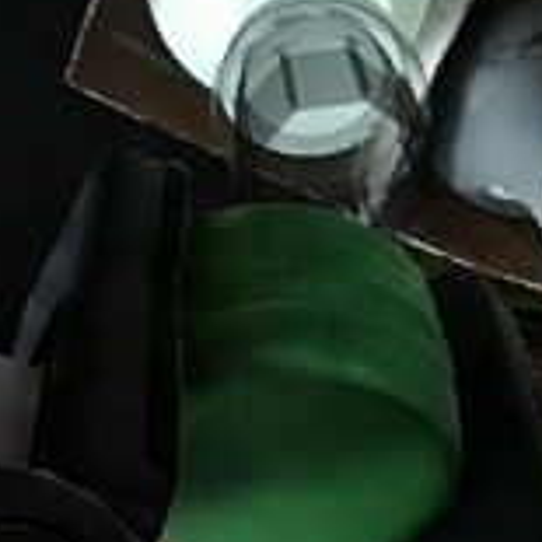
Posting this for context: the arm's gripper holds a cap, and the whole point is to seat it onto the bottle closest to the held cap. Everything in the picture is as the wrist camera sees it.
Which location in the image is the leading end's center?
(276, 319)
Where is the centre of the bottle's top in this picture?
(338, 180)
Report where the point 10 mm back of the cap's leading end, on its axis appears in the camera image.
(281, 411)
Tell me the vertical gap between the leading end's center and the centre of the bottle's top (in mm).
21
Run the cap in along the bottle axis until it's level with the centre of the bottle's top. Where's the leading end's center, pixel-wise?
(261, 187)
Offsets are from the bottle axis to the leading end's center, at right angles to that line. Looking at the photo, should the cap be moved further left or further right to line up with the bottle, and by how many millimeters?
Further right, 8 mm
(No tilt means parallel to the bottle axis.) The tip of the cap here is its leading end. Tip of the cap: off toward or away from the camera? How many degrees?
Toward, 4°
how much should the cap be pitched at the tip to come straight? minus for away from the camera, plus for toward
-4°
